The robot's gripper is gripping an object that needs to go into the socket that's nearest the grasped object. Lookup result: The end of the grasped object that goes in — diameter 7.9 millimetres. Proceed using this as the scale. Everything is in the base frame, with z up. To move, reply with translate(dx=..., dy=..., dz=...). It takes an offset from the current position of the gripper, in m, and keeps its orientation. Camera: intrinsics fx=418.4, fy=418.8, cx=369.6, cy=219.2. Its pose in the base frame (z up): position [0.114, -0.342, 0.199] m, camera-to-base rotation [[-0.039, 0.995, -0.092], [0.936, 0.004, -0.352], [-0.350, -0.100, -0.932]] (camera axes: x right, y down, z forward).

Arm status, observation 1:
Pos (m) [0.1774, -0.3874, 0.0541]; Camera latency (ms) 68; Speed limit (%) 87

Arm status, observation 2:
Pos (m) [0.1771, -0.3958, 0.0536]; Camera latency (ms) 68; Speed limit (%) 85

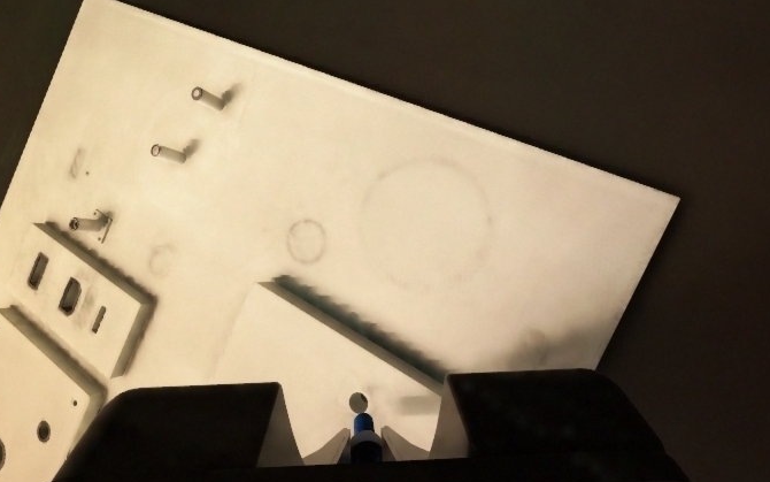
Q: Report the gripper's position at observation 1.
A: [0.1774, -0.3874, 0.0541]

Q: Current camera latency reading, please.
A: 68 ms
